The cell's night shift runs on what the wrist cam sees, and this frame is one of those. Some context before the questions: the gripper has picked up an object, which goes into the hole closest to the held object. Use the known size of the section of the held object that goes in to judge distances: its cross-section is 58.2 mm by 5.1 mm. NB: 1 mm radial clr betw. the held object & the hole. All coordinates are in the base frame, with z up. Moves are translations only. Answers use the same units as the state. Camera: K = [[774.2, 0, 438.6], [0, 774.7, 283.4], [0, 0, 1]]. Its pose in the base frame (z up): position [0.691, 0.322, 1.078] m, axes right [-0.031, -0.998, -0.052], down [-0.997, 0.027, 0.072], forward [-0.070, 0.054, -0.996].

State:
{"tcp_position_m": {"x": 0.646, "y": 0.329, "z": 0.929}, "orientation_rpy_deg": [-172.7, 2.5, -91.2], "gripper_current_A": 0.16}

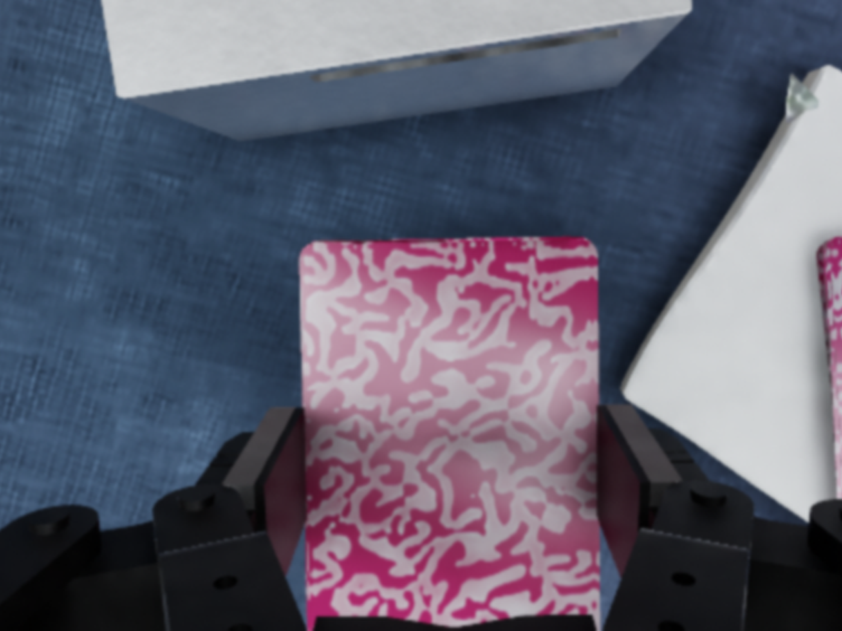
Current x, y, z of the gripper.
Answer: {"x": 0.646, "y": 0.329, "z": 0.929}
